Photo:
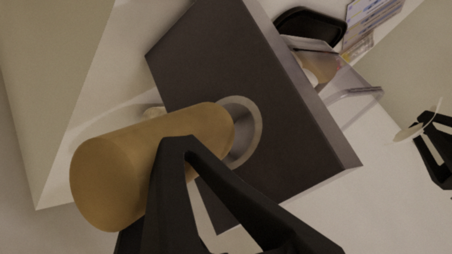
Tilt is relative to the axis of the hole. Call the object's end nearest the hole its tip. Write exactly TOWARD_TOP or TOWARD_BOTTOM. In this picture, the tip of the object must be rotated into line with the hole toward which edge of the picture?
TOWARD_BOTTOM

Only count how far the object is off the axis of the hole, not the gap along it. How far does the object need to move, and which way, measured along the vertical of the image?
1.0 mm toward the top

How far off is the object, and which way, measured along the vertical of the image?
1.0 mm toward the bottom

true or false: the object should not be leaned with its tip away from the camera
true
